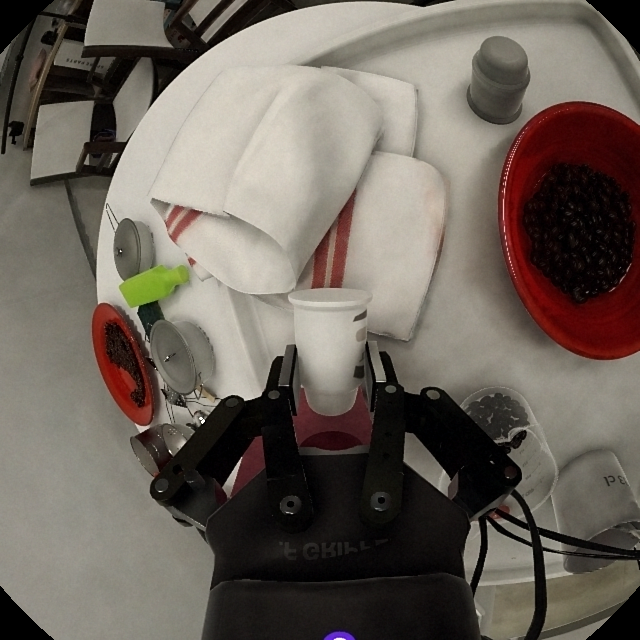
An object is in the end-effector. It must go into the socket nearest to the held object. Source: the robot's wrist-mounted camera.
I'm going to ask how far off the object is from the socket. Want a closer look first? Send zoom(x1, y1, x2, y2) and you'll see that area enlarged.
zoom(180, 250, 430, 500)
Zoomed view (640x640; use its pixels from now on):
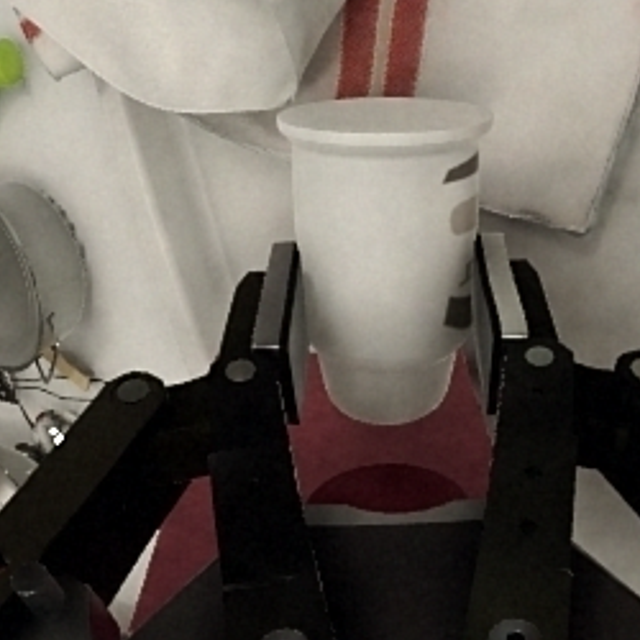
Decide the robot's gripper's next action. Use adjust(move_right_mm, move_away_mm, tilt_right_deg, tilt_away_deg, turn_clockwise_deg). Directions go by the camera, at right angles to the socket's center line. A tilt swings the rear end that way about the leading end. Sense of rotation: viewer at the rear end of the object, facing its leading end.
adjust(-0.8, -10.5, -1, 0, 0)
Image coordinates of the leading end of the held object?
(387, 402)
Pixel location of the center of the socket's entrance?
(387, 512)
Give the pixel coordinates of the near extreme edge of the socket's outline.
(389, 571)
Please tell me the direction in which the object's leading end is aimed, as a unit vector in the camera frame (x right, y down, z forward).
[0.02, 0.97, 0.25]
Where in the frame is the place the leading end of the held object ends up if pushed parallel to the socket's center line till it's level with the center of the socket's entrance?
(389, 487)
